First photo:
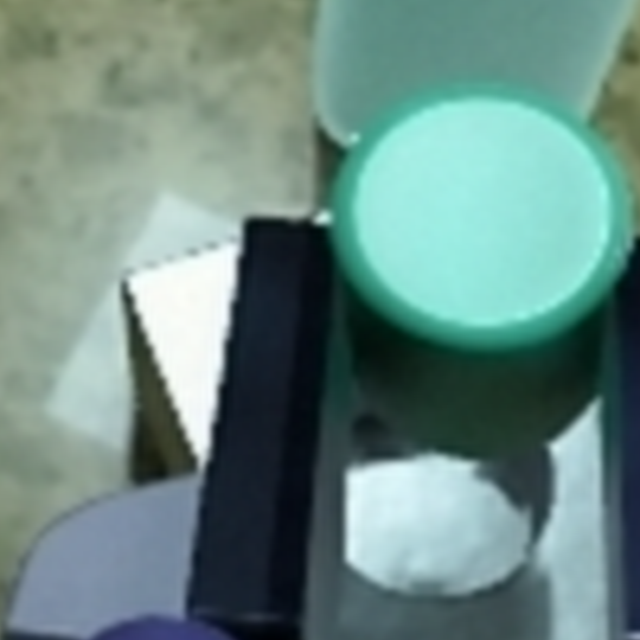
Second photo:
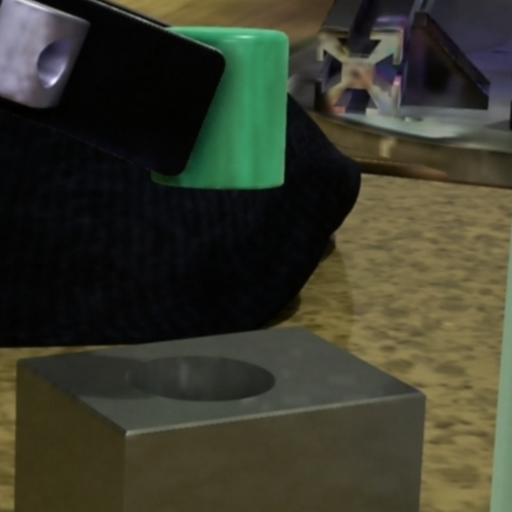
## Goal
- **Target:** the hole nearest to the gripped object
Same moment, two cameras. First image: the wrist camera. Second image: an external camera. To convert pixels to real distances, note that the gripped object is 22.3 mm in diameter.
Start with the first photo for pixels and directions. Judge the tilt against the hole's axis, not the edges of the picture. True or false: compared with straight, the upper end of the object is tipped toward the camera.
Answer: True
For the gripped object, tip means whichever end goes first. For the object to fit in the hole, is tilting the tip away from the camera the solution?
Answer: No
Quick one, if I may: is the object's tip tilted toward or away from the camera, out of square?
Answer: Away
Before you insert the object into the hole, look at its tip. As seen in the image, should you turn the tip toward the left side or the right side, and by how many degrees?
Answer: The left side, 7.7 degrees
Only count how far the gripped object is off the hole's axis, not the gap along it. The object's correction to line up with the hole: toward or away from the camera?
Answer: Toward
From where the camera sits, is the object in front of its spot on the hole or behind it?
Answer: behind
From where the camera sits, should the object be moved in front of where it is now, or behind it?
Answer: in front
